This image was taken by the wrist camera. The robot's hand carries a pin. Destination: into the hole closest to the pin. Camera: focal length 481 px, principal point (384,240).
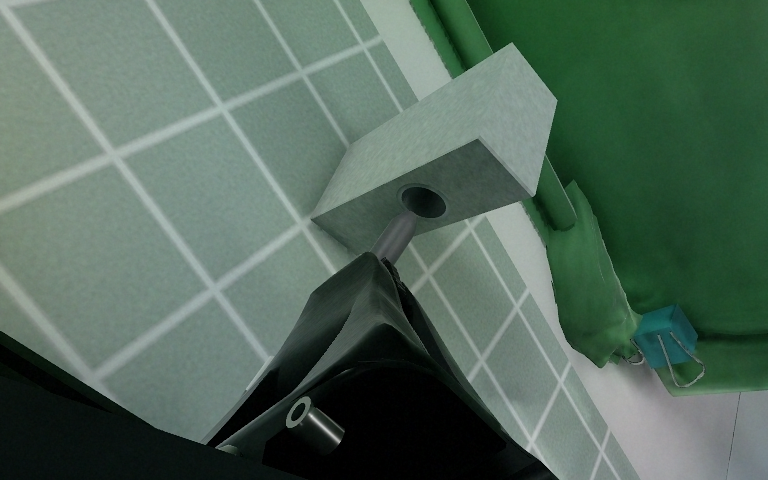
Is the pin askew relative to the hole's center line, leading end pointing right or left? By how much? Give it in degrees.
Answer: Right, 11 degrees
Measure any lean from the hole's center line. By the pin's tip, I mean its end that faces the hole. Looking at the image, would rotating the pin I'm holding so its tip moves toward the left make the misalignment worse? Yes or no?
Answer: No
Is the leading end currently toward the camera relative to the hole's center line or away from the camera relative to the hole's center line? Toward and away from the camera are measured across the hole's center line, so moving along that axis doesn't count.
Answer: Away
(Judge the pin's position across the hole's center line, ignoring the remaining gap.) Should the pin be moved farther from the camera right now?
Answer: No
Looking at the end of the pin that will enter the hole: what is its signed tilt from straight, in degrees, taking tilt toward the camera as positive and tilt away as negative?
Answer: 8°
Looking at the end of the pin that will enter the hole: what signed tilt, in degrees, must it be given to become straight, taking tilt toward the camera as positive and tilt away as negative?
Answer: -8°
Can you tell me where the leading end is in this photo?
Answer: (412,214)
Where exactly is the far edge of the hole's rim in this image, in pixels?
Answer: (418,215)
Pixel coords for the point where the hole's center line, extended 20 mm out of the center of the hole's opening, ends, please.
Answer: (402,257)
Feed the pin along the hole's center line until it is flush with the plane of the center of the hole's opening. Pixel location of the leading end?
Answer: (416,203)
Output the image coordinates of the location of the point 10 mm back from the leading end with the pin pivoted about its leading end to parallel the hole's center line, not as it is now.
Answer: (401,241)
